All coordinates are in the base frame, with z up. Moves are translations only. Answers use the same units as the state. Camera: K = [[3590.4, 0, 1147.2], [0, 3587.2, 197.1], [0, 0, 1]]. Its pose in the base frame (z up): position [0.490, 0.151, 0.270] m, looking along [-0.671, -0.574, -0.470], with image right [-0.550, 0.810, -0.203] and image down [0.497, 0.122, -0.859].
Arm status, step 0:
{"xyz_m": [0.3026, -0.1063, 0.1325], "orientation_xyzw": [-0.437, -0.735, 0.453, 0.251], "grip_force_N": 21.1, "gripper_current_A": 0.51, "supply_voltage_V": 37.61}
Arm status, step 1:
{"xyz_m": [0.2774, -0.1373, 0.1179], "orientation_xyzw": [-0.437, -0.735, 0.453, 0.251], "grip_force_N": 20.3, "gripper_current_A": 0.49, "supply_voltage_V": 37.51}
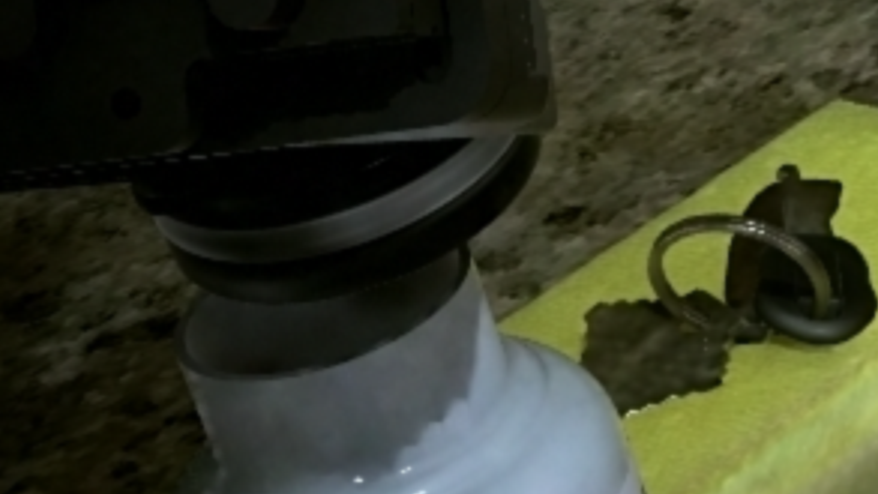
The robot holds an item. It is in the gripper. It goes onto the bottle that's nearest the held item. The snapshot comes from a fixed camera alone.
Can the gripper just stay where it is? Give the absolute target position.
[0.2774, -0.1373, 0.1179]
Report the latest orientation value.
[-0.437, -0.735, 0.453, 0.251]
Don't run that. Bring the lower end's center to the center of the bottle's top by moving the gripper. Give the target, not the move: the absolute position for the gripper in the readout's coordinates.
[0.2880, -0.1350, 0.1112]
